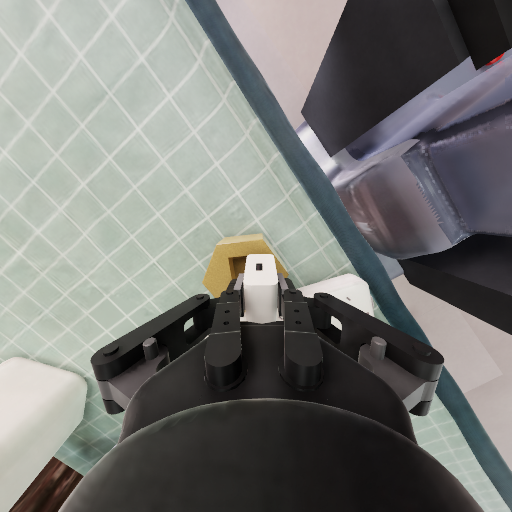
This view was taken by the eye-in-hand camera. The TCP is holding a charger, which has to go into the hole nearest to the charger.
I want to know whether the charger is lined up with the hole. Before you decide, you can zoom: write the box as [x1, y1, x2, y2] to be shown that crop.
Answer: [190, 210, 320, 340]
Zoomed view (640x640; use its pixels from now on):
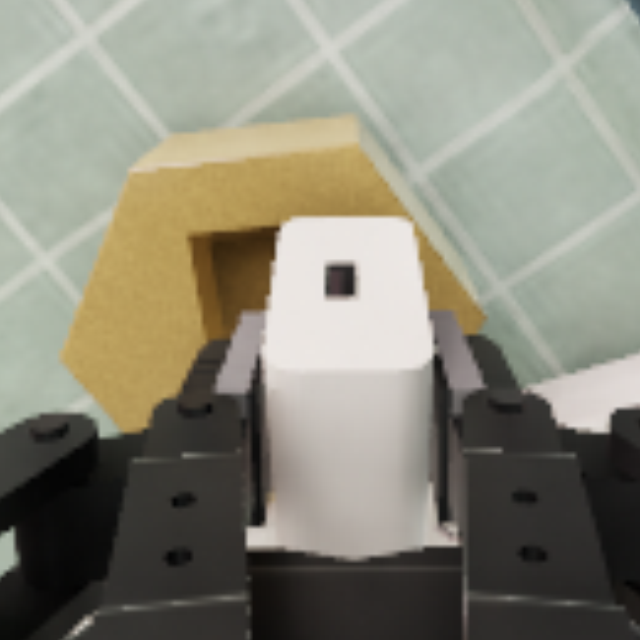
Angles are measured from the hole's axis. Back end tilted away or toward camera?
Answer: away
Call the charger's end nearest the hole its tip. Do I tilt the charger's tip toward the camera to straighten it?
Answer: No.
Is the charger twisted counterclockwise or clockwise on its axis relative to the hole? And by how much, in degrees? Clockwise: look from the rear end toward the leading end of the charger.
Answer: 5° clockwise
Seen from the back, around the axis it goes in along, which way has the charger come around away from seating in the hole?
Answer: Clockwise
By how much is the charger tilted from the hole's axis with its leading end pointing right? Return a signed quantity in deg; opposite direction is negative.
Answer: -2
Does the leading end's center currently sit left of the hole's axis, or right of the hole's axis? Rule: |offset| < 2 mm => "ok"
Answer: right
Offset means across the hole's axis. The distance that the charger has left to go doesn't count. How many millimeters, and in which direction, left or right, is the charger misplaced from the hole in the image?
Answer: 16.3 mm, right
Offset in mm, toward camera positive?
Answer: 9.2 mm
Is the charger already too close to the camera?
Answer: Yes
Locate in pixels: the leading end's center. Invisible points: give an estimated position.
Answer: [347, 321]
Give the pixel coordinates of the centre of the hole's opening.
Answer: [269, 340]
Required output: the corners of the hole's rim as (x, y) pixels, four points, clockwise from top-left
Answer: [187, 234], [319, 220], [345, 439], [223, 449]
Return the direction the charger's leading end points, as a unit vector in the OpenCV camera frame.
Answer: [0.02, -0.45, 0.89]
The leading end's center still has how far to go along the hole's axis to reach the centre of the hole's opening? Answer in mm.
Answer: Can't tell exactly at this size: roughly 0 to 13 mm. A closer look would help.
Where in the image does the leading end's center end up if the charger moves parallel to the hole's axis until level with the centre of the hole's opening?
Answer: [347, 310]
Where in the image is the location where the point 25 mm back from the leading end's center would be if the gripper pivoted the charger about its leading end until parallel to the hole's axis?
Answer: [347, 374]
